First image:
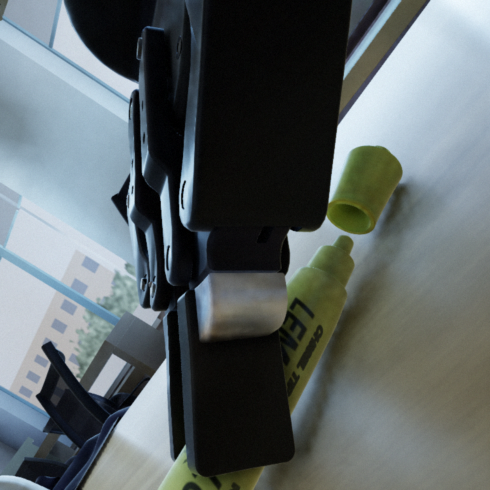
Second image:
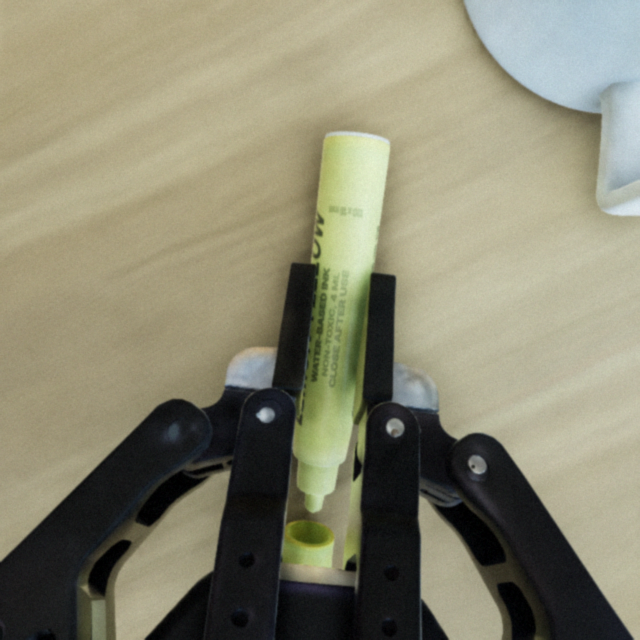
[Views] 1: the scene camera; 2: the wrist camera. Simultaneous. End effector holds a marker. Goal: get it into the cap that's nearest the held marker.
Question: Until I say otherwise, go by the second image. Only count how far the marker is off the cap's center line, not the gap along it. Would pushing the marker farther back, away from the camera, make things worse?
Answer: Yes
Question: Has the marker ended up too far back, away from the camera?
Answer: Yes
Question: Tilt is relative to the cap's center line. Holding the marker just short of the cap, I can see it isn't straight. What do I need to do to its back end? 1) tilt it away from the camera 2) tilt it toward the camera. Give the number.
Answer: 1
